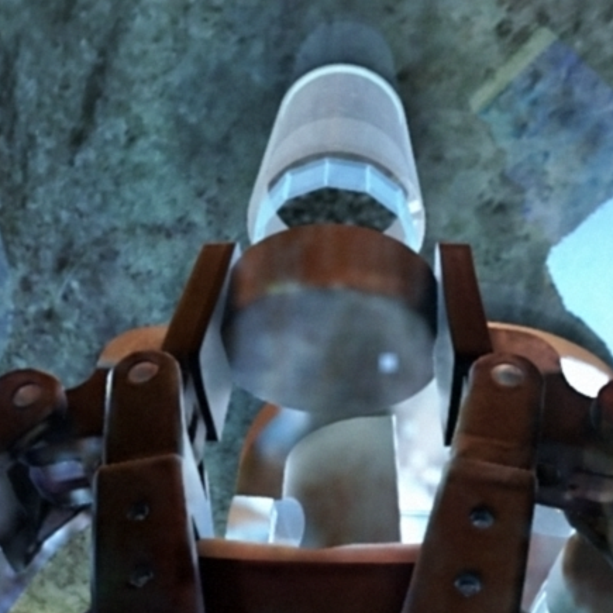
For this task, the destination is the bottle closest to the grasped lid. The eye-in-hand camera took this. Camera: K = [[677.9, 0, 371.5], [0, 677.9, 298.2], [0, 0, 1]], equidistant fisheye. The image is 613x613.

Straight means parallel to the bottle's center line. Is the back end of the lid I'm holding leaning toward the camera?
No.
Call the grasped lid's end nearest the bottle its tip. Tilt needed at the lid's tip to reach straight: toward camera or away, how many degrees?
Away, 17.2°
